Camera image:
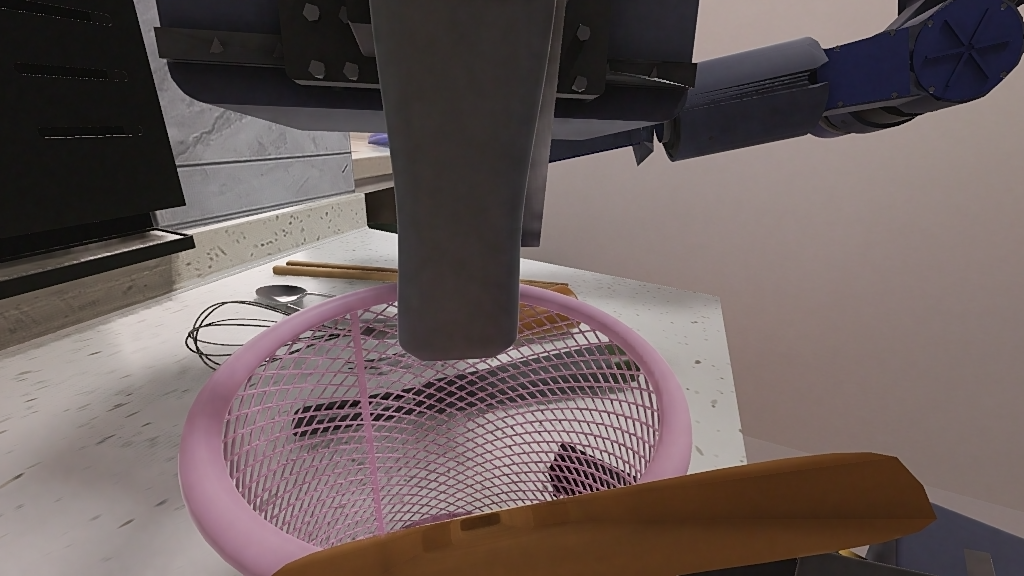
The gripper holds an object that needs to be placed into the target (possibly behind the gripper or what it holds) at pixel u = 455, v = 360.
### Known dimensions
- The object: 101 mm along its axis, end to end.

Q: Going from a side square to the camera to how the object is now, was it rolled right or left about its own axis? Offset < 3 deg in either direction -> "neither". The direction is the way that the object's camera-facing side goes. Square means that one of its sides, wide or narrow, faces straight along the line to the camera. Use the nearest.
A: Right

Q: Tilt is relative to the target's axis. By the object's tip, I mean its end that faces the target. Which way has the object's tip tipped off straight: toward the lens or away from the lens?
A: Away from the lens, by 3°.

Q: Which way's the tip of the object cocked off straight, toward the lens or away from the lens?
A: Away

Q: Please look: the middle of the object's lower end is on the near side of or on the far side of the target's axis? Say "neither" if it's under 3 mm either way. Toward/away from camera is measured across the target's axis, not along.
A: neither

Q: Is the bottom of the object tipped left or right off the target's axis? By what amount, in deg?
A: Left, 1 deg
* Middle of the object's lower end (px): x=457, y=349
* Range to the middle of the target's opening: 8.3 cm
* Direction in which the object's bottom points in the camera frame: [-0.07, 0.89, 0.45]
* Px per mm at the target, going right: 5.2
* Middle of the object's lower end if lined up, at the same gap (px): x=455, y=350
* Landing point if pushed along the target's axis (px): x=457, y=358
